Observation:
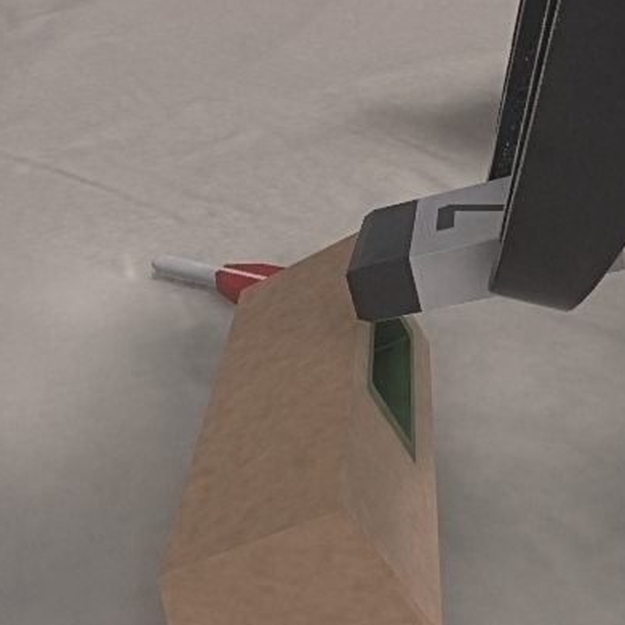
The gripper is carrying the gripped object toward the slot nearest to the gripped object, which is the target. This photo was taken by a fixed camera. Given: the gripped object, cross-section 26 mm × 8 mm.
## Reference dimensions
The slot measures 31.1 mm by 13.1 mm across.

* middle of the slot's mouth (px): (393, 357)
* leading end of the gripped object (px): (360, 265)
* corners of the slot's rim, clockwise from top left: (377, 280), (410, 336), (411, 443), (372, 382)
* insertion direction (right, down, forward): [-0.86, 0.34, 0.39]
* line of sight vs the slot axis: 75 degrees
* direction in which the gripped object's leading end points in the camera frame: [-0.95, 0.16, 0.28]
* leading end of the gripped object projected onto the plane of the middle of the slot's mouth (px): (333, 278)
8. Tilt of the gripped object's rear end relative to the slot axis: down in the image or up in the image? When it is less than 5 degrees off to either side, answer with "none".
down
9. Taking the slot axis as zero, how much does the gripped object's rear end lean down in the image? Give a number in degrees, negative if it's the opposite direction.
13
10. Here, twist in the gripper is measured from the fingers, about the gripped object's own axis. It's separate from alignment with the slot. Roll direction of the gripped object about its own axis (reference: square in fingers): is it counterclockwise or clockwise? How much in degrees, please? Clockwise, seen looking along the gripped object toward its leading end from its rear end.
clockwise, 7 degrees
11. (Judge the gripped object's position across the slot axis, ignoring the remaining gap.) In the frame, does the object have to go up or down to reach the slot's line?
It has to go down in the frame.
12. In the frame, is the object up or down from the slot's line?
It's up from the line in the frame.
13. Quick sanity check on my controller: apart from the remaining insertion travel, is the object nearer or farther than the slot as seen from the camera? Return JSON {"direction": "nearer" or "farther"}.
{"direction": "nearer"}
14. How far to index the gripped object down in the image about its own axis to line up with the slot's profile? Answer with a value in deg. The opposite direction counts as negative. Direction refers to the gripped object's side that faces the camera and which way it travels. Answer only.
8
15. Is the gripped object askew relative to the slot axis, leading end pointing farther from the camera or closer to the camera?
closer
